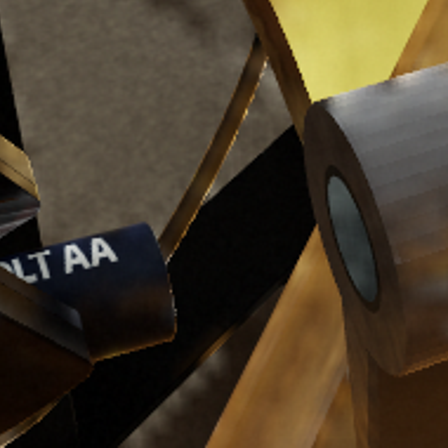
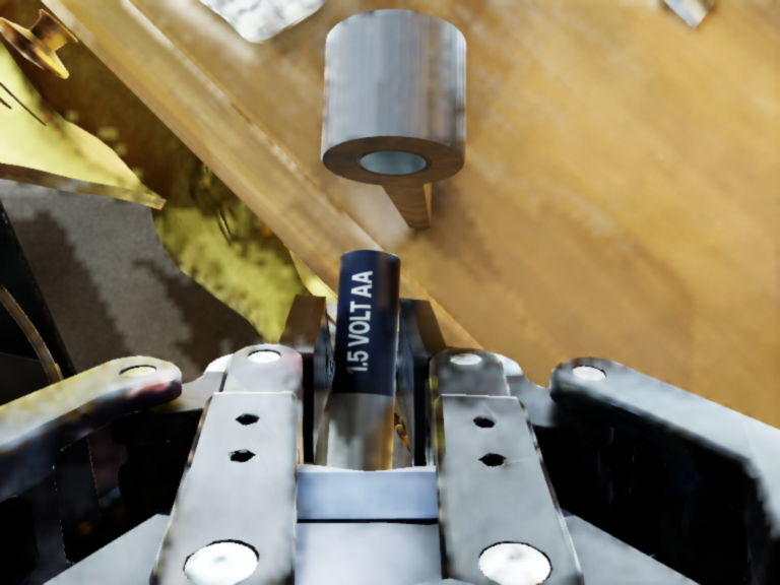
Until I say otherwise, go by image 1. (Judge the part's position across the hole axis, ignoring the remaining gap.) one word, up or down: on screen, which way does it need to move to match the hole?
down

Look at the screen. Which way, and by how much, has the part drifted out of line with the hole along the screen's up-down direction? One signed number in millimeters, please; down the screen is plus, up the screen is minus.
-2.3 mm

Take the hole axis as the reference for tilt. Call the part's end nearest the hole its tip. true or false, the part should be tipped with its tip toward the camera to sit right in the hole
true

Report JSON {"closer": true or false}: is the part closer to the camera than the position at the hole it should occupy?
{"closer": false}

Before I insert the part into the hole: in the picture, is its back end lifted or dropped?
Lifted
